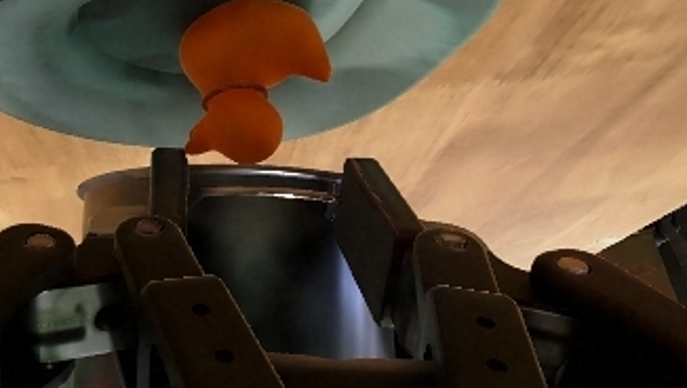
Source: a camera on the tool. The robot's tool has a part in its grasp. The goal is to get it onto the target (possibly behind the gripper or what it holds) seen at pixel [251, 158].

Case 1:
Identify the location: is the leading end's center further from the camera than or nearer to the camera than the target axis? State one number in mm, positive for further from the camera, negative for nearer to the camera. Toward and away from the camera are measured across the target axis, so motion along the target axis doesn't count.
-2.3

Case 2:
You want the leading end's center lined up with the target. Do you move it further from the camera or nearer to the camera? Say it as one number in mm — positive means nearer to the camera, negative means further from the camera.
-2.3

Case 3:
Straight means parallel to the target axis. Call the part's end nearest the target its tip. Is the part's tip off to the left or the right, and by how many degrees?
The right, 9°

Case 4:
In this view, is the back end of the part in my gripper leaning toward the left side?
Yes

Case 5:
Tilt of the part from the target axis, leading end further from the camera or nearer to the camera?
nearer

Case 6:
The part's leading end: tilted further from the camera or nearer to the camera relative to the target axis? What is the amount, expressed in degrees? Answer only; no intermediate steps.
nearer, 9 degrees

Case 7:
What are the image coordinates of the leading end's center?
[232, 196]

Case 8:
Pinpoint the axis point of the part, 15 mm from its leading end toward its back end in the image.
[232, 245]

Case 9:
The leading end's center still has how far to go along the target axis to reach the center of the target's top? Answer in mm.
12.4 mm

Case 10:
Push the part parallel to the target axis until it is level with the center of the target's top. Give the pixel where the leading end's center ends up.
[227, 159]
